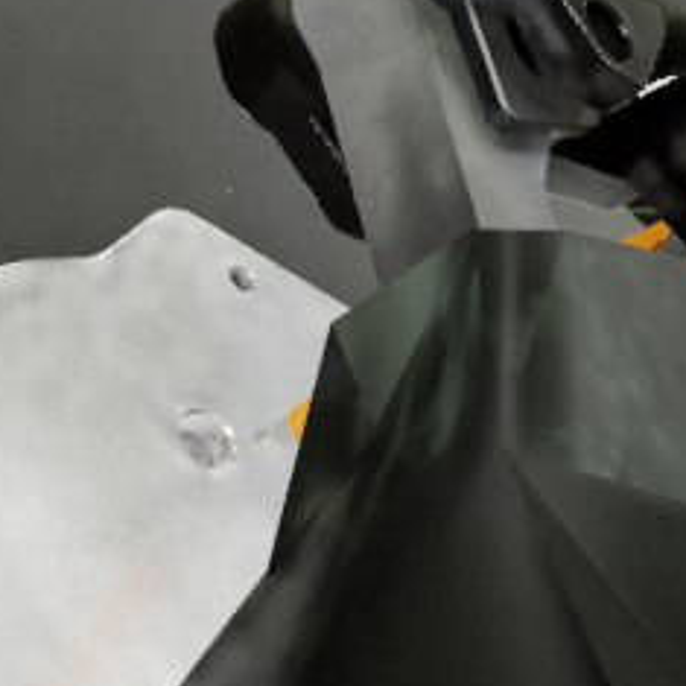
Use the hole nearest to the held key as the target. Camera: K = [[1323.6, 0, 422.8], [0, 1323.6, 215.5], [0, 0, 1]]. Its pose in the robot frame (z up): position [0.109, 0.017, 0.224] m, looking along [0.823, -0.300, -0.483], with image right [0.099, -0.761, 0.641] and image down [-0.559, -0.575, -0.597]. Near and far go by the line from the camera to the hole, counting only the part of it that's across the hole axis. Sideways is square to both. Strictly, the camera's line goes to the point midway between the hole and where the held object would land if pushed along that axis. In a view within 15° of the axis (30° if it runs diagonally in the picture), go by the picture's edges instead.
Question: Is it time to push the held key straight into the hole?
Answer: No. Tilt the held key's back end 12° up in the image, pivoting on its leading end. Shift the held key 7.4 mm up in the image and 5.4 mm away from the camera. Then guide it straight in.

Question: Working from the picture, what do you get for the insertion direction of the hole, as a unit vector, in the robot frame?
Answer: [0.00, 0.00, -1.00]

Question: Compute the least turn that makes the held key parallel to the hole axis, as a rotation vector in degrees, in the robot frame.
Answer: [-10, 6, 0]

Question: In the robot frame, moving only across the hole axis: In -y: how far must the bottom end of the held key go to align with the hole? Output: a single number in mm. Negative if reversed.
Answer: -4.8
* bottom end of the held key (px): [258, 447]
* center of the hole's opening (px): [208, 438]

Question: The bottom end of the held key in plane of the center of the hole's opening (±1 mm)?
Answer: no
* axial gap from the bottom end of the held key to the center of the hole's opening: 12.4 mm
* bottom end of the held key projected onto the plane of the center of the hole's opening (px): [219, 481]
